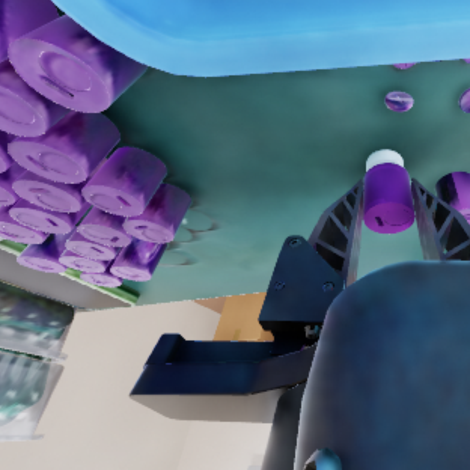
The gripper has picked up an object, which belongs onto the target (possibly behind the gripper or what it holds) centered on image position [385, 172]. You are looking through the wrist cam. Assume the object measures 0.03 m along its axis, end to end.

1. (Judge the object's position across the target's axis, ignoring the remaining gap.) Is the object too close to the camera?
No.

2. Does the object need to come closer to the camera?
Yes.
